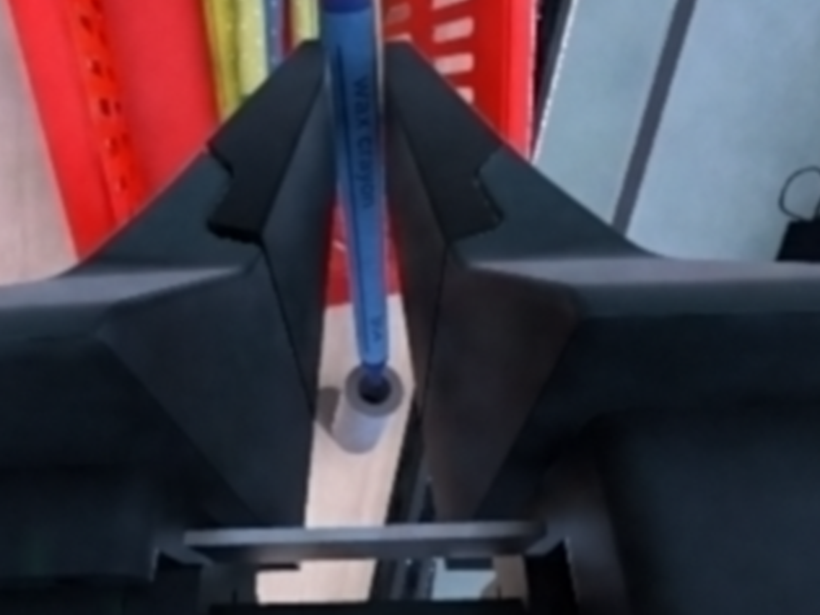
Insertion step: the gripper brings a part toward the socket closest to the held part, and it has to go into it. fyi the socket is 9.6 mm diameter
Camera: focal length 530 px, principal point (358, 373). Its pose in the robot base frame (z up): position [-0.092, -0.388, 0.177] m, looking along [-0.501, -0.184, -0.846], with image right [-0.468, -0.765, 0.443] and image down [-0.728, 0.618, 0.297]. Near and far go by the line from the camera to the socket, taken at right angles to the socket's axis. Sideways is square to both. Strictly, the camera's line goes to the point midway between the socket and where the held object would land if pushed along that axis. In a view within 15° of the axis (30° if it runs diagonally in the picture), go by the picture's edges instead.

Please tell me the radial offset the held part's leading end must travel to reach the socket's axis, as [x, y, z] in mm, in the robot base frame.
[-0.2, 0.3, 0.2]
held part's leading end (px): (376, 383)
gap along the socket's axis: 0.0028 m
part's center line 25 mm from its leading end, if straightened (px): (393, 342)

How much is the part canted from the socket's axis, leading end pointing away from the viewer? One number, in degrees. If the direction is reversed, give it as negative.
-8

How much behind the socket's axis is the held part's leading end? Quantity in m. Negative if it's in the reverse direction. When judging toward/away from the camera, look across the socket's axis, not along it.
+0.0004

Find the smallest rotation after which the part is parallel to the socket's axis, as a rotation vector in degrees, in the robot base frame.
[-2, -17, -2]

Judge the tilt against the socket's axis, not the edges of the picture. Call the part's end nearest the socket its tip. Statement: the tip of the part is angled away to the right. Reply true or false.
true

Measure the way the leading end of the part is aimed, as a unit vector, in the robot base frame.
[-0.87, 0.16, -0.47]
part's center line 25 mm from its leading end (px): (371, 321)
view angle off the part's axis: 35°
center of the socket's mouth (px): (374, 388)
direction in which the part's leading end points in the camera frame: [0.07, 0.59, 0.80]
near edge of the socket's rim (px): (368, 403)
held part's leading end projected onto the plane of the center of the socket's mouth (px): (374, 387)
